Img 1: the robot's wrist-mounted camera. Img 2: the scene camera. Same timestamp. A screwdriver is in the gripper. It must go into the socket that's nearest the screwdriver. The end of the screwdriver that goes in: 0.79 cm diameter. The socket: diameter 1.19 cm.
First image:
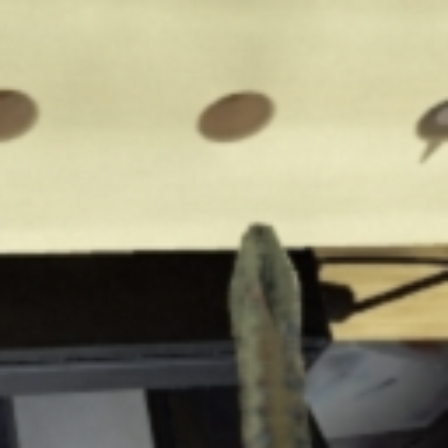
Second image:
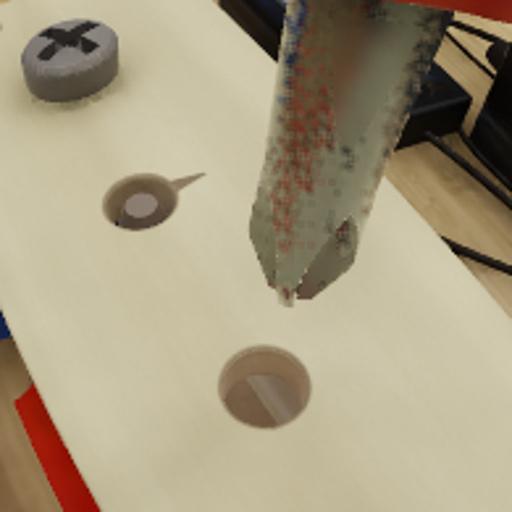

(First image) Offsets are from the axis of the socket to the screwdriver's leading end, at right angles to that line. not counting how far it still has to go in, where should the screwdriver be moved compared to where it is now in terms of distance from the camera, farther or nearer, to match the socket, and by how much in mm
nearer, 4 mm
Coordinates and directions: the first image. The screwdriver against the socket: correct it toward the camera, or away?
toward the camera
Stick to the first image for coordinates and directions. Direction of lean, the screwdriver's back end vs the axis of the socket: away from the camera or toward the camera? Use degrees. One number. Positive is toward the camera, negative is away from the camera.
8
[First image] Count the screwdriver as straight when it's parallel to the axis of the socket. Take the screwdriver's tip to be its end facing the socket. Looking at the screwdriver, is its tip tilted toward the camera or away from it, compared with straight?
away
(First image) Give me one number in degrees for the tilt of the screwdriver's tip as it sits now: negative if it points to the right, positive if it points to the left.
-5°
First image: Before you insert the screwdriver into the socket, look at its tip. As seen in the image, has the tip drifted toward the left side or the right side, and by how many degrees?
The right side, 5 degrees
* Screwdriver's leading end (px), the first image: (258,229)
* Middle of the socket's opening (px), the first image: (236,118)
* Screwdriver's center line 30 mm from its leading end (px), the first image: (271,386)
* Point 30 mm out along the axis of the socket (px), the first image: (269,277)
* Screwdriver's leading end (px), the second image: (291,289)
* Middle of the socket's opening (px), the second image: (264,385)
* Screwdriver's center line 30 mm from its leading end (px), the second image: (334,124)
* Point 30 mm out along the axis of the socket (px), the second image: (280,251)
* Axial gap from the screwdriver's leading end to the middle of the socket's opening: 19 mm
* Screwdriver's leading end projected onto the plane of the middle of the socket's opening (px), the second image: (279,366)
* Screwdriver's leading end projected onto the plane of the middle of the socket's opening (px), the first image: (237,131)
